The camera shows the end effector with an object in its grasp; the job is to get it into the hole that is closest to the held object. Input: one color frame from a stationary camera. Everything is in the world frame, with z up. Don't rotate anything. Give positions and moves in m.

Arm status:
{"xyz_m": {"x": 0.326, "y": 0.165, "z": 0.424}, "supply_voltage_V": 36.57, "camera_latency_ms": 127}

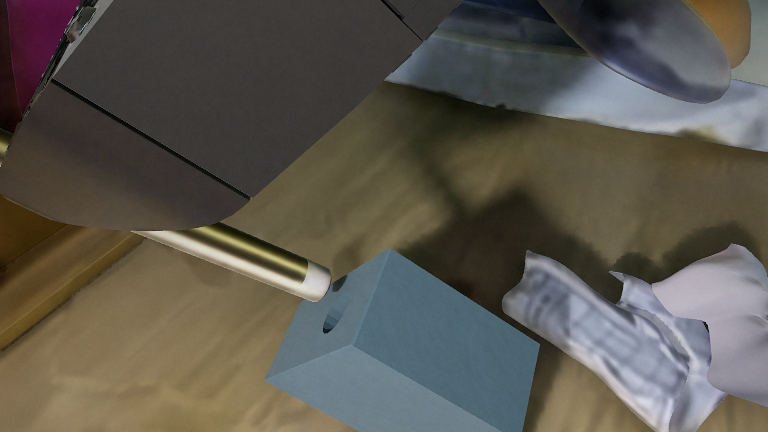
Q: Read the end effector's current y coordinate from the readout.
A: 0.165
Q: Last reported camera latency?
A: 127 ms
